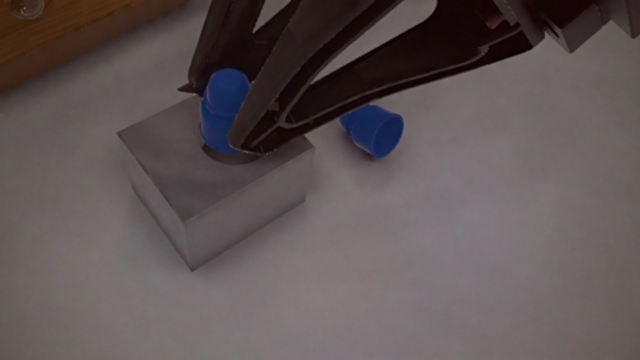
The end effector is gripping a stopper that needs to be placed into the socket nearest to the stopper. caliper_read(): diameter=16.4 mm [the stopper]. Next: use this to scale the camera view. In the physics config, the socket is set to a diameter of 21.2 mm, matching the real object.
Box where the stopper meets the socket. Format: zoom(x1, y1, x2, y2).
zoom(140, 70, 300, 230)
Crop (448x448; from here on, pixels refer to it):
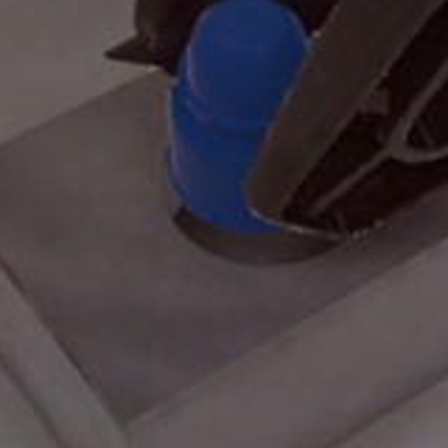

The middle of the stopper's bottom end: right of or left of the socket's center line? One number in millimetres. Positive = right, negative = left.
-1.2

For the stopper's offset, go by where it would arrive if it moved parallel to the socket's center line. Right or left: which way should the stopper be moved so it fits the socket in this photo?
right

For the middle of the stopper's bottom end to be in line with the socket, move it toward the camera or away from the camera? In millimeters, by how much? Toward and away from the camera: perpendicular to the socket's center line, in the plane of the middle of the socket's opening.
away, 1.4 mm

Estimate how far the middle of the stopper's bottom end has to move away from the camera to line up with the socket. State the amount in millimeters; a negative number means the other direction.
+1.4

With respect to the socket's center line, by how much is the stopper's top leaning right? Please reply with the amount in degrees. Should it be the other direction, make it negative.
-1
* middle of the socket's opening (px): (266, 178)
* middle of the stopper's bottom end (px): (254, 164)
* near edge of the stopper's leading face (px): (254, 234)
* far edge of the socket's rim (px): (265, 95)
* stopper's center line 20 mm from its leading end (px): (248, 25)
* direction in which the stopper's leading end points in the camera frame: [-0.10, 0.53, 0.84]
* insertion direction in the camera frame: [-0.12, 0.53, 0.84]
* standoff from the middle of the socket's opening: 4.1 mm
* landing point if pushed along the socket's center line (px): (254, 189)
